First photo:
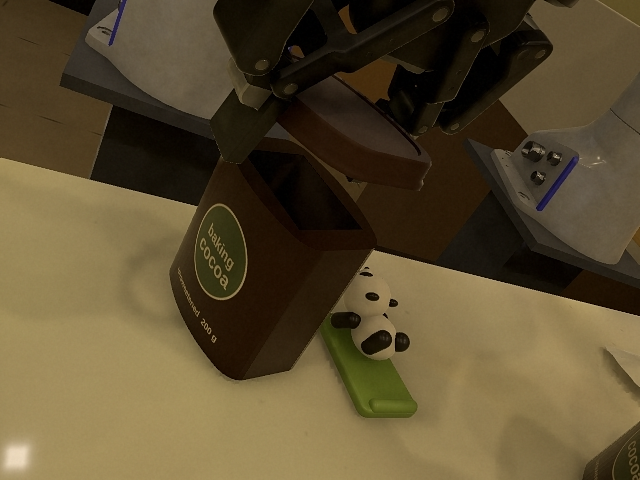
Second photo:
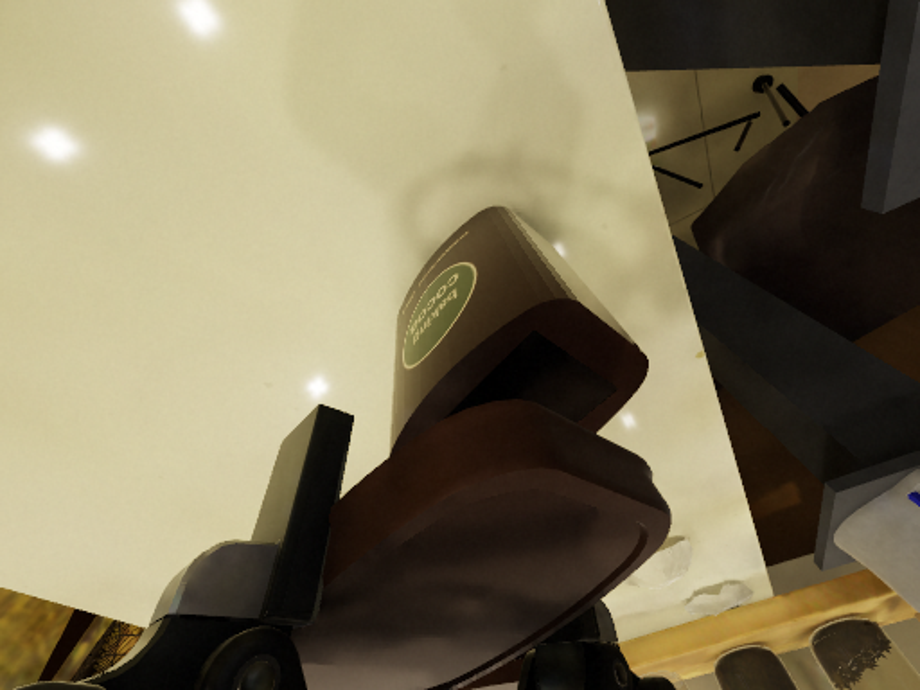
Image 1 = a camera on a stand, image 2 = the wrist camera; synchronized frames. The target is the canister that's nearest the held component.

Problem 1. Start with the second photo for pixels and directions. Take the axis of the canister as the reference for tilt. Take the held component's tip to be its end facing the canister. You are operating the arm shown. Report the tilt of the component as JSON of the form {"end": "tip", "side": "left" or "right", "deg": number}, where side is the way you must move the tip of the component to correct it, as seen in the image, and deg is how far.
{"end": "tip", "side": "right", "deg": 6.0}
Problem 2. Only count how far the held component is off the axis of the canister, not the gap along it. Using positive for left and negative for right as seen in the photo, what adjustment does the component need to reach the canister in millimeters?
-26.5 mm
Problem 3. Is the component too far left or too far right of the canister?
left
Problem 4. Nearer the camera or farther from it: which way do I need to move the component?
Farther from it.
